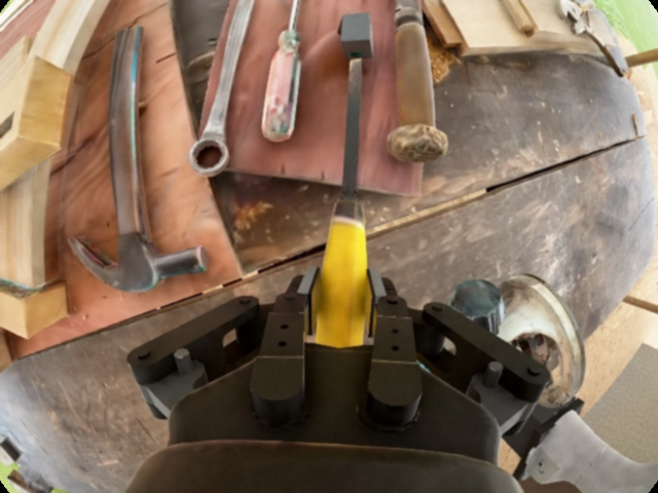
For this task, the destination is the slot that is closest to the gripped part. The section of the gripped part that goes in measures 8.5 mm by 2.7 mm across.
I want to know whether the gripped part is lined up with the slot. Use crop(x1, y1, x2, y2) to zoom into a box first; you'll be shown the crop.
crop(300, 0, 410, 110)
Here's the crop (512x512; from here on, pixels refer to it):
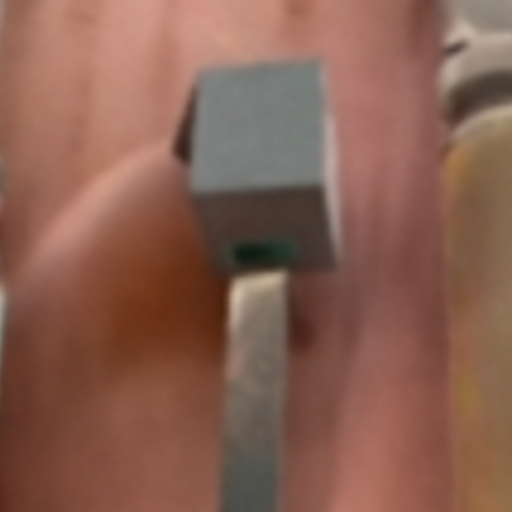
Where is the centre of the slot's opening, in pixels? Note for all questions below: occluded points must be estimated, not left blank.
(261, 252)
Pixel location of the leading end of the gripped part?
(259, 275)
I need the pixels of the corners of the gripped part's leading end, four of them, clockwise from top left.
(233, 277), (284, 270), (286, 273), (234, 281)
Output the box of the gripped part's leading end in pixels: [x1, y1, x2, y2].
[233, 270, 286, 281]
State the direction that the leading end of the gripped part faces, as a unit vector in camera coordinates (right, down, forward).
[0.07, -0.99, 0.12]
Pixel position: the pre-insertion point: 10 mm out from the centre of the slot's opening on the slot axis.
(260, 291)
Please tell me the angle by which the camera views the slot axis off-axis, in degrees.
42°
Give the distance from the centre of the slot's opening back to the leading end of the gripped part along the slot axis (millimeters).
7.6 mm
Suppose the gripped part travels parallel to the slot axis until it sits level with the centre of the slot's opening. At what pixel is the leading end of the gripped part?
(260, 246)
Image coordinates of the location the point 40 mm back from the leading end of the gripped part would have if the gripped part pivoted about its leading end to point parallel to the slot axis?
(252, 457)
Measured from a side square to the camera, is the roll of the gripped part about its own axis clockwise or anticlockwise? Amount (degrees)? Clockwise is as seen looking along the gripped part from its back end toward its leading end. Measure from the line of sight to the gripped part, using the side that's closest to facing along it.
Hard to tell from this view: probably between 5° anticlockwise and 37° anticlockwise. I'd look again from closer, or from another side.
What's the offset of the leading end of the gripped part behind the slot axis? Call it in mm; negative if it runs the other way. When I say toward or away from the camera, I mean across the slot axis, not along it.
-1.5
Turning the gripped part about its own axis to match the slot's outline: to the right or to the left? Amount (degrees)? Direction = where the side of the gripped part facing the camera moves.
Can't tell exactly from this view: probably between 17° left and 14° right. I'd look again from closer, or from another side.
